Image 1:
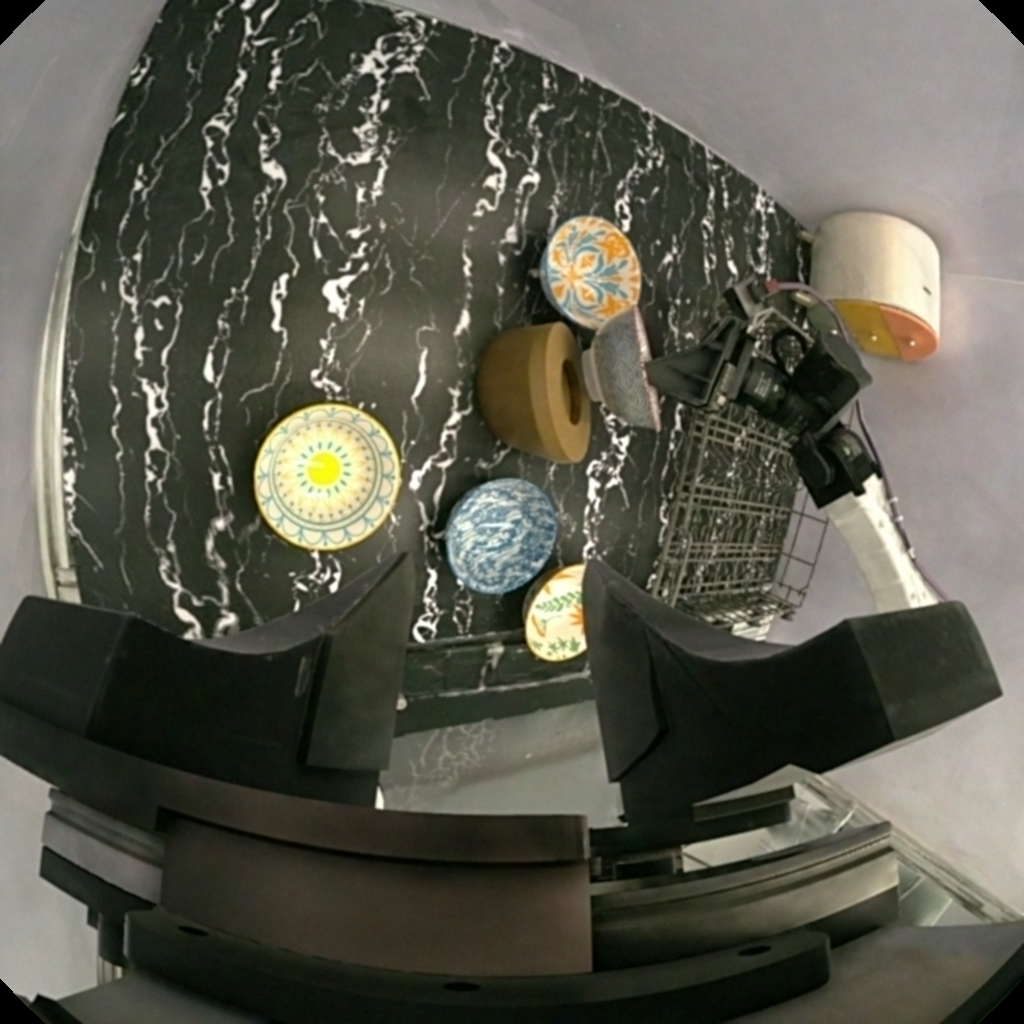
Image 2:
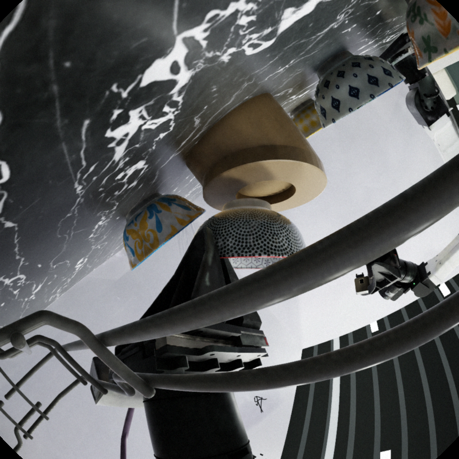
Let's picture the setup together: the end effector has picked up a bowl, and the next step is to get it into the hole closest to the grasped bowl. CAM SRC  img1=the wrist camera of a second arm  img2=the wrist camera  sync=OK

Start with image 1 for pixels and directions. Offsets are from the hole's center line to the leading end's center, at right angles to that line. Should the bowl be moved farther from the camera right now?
No
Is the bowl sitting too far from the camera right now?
Yes
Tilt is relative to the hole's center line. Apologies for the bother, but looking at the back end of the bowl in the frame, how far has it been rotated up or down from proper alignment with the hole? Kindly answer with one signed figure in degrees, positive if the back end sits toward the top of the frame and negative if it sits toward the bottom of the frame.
+3°
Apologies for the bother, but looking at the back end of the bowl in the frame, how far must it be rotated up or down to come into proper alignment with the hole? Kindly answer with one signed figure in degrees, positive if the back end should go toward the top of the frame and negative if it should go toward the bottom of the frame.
-3°
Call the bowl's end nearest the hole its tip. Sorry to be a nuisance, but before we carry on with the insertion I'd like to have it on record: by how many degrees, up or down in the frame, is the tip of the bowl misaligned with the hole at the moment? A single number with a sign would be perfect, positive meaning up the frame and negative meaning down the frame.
-3°
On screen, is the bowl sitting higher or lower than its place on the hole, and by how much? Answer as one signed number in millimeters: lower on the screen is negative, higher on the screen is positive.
+13 mm
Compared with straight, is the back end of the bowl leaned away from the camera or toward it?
Away from the camera
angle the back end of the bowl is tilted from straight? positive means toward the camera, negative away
-3°
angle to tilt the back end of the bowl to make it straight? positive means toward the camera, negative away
+3°
